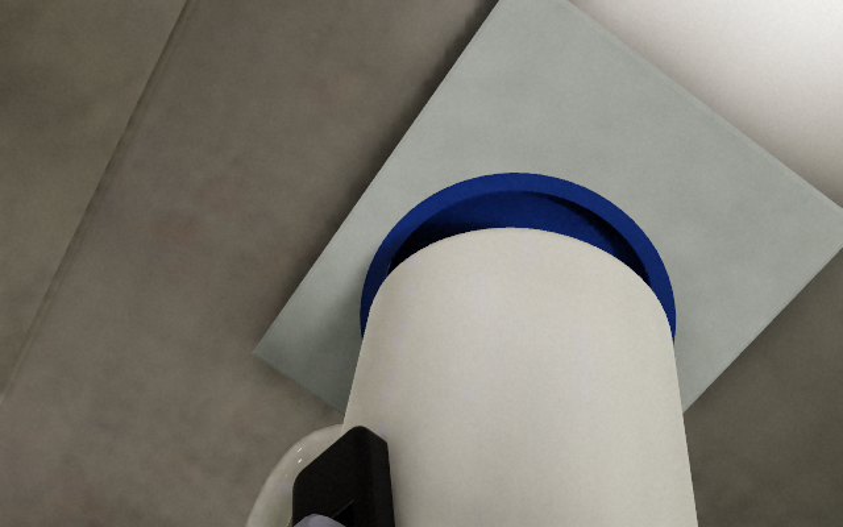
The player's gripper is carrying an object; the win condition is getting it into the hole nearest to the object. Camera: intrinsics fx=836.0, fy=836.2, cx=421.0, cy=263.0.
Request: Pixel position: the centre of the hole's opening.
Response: x=514, y=326
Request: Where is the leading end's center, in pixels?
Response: x=516, y=336
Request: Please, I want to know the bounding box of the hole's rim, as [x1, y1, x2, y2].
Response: [377, 191, 657, 449]
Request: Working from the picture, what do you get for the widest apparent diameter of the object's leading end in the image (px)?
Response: 287 px
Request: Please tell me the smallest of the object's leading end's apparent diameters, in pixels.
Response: 200 px
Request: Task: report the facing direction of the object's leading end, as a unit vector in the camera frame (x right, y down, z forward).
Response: [0.15, -0.65, 0.75]
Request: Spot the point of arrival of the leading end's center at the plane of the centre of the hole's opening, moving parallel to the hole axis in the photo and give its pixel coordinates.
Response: x=516, y=312
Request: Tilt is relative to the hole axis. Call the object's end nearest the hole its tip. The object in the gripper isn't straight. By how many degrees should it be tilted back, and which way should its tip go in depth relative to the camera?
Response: 22°, tip away from the camera
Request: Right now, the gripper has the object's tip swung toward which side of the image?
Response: Right
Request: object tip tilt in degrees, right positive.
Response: 3
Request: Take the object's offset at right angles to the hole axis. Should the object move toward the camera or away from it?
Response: away
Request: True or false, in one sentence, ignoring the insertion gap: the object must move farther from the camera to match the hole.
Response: True, it must move farther from the camera.
